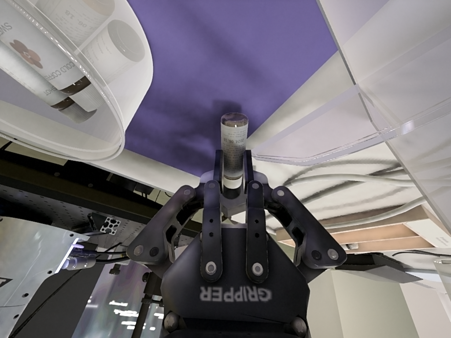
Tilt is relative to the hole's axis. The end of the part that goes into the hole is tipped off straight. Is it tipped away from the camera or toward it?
toward
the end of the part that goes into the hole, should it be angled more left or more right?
right
